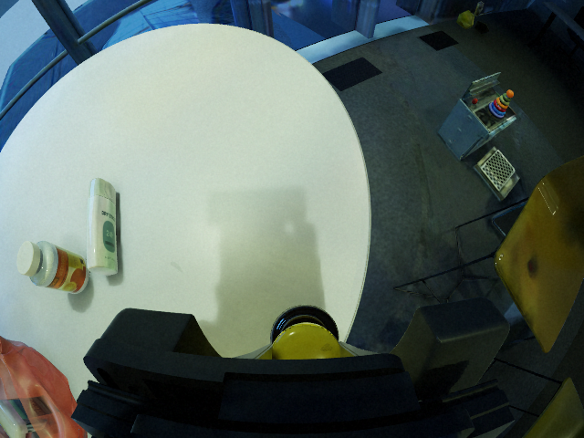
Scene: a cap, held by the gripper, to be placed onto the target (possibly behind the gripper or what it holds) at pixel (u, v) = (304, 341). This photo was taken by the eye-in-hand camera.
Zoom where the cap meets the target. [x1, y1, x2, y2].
[240, 250, 380, 390]
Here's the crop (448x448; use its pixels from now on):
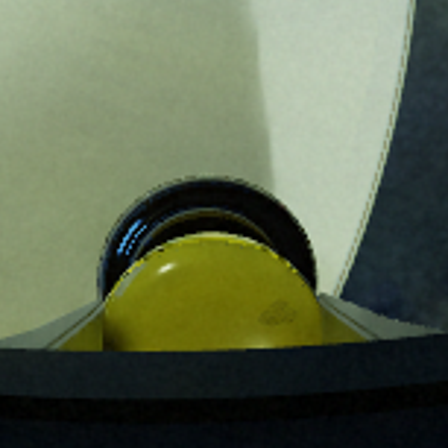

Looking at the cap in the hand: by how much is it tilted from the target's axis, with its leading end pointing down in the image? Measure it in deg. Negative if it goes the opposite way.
-4

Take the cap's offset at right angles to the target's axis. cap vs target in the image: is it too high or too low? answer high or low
low

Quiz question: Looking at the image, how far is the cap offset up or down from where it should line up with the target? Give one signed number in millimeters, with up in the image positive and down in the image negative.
-7.2 mm

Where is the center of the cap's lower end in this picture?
[211, 335]

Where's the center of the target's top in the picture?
[208, 294]

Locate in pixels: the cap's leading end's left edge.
[104, 334]

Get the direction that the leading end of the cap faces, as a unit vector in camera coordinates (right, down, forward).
[0.04, 0.28, 0.96]

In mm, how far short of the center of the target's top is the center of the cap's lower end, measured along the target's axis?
Hard to tell from nearly end-on: probably 0 to 17 mm. A side view would help.

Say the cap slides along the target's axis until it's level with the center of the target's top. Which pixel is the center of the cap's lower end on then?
[211, 329]

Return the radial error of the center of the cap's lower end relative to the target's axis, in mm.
7.2
